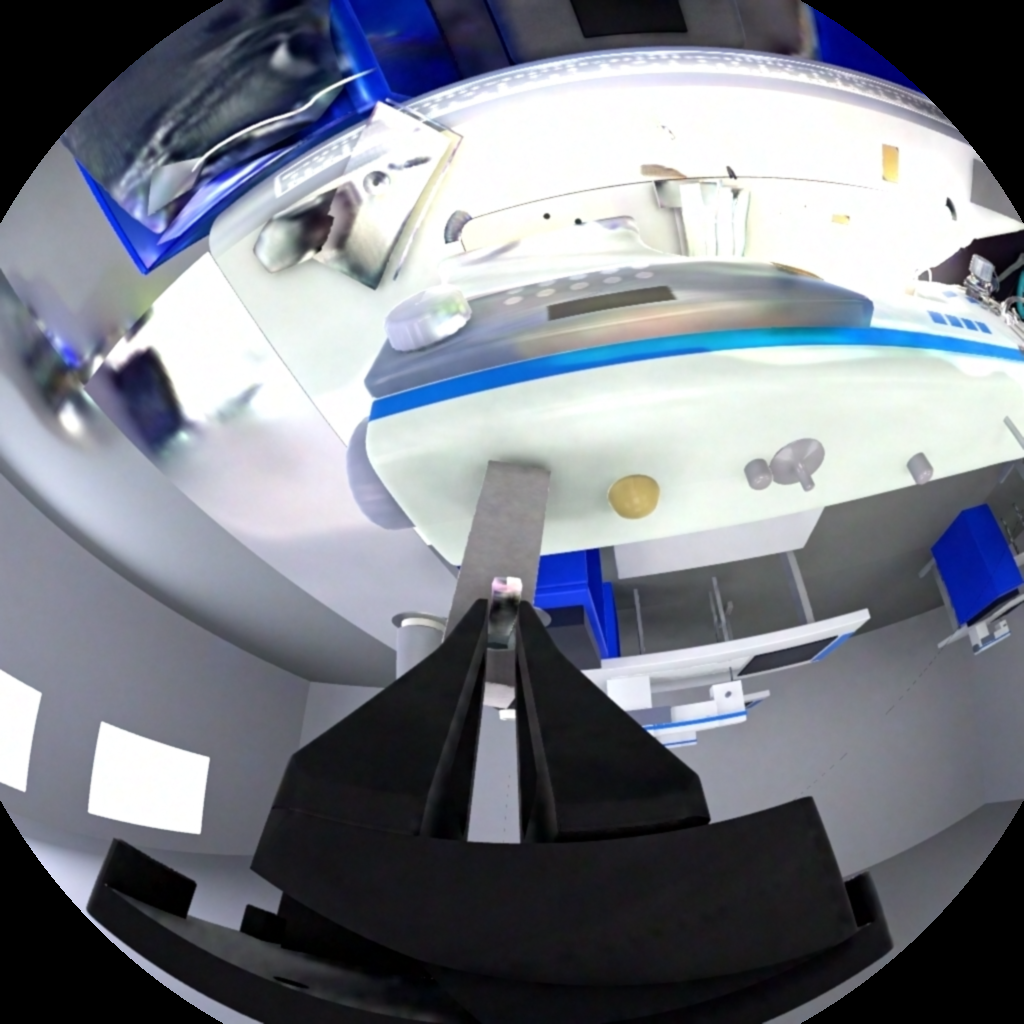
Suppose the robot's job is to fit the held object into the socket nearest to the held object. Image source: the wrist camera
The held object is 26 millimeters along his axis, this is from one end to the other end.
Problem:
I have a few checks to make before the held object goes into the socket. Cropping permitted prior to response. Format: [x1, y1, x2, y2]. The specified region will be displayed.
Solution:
[430, 550, 540, 660]
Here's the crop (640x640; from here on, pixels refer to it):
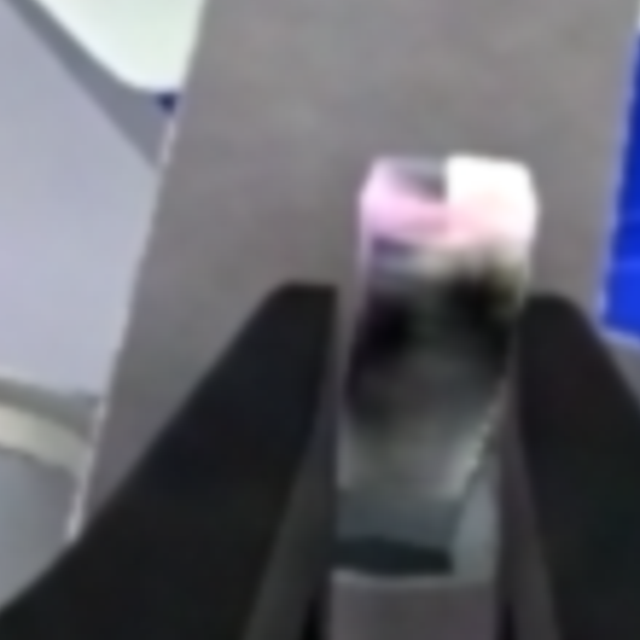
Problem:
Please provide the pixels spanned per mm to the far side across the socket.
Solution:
17.6
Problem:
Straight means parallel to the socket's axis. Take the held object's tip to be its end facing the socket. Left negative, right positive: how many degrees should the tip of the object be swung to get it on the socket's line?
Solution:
-2°
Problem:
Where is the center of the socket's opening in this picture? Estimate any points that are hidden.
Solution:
(392, 512)
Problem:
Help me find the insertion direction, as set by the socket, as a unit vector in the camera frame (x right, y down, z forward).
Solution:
[-0.12, 0.59, 0.80]
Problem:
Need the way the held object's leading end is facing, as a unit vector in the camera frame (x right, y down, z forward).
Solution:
[-0.10, 0.67, 0.74]
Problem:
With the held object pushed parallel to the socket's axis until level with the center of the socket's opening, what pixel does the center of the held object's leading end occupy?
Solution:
(398, 471)
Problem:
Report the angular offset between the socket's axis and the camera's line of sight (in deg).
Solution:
19°
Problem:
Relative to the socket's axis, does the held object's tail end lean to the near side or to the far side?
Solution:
far side
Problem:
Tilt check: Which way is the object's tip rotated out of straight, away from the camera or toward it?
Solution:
The tip is rotated 5° toward the camera.
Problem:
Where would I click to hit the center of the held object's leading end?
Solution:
(402, 459)
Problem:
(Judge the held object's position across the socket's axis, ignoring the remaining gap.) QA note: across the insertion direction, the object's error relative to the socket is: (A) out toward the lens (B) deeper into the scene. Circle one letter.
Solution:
B
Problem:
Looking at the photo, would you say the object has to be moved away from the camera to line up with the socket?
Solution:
No
